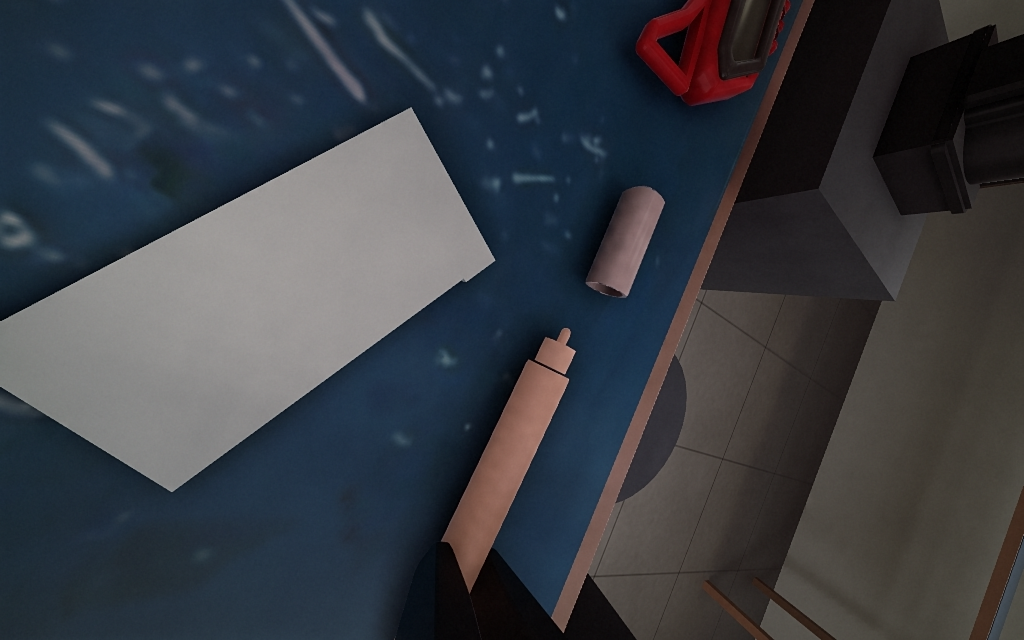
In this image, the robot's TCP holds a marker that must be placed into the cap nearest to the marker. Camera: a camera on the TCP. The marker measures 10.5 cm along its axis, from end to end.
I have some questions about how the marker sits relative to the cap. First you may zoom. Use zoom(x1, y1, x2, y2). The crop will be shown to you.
zoom(430, 210, 690, 470)
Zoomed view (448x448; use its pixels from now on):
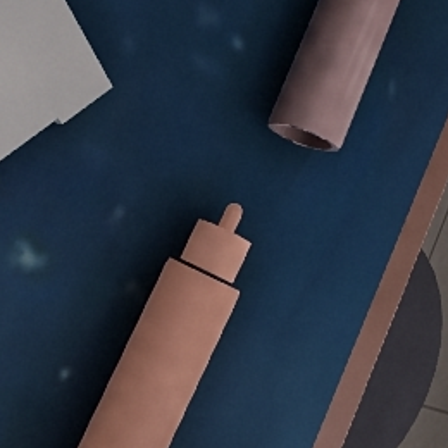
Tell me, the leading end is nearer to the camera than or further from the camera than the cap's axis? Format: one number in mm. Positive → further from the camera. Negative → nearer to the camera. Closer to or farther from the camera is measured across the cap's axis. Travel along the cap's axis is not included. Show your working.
Leading end at (237, 204), cap at (302, 137)
Gap along the axis ≈ 14.5 mm
Pushed straight in, it lands at (272, 119)
Its miss has a component of 6.2 px nearer to the camera
Scale that way ≈ 1.47 px/mm
Offset = 6.2 / 1.47 = 4.2 mm
Answer: -4.2
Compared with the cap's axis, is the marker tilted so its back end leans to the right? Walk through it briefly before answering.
Leading end at (237, 204)
30 mm back along its center line: (154, 380)
If it were straight, that would be at (164, 381)
The difference has a component of 9.3 px to the left
At about 6.59 px/mm, that's 9.3 / 6.59 = 1.4 mm
Its back end leans asin(1.4 / 30) = 3° that way, so its leading end points to the right
Answer: No
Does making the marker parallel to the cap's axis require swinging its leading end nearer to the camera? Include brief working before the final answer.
If it were straight, the marker would be seen about 86° from end-on
It's seen about 82° from end-on
Its back end leans 86 - 82 = 4° nearer to the camera, so its leading end points further from the camera
Answer: Yes
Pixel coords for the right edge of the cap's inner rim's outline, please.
(331, 148)
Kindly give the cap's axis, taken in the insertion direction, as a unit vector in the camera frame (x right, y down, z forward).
[0.39, -0.92, 0.03]
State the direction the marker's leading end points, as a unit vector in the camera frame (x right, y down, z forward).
[0.44, -0.89, 0.09]
